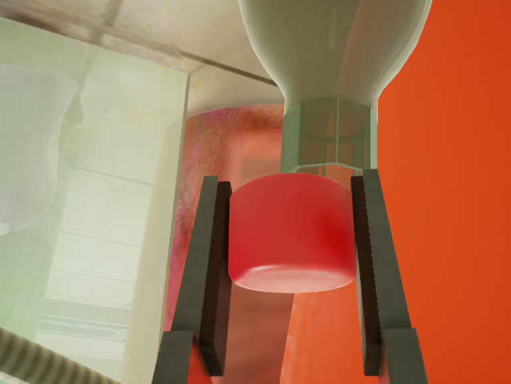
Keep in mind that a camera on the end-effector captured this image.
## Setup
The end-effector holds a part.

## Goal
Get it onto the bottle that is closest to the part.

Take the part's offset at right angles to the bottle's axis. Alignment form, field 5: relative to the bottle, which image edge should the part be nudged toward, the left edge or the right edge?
Right edge

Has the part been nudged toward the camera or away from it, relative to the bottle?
Toward it

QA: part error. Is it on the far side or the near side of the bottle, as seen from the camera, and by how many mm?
Near side, 4.9 mm

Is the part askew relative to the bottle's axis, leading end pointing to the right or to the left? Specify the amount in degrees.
Left, 4 degrees

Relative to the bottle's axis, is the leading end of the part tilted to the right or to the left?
Left
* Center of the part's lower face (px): (291, 194)
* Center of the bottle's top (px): (328, 182)
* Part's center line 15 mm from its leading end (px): (292, 250)
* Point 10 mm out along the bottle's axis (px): (327, 218)
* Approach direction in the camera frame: [0.07, -0.93, 0.37]

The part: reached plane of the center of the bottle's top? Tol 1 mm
No
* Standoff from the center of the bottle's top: 5.7 mm
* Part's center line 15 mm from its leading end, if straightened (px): (288, 250)
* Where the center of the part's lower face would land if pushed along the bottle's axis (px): (292, 173)
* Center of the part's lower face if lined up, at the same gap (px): (327, 202)
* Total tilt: 4 degrees
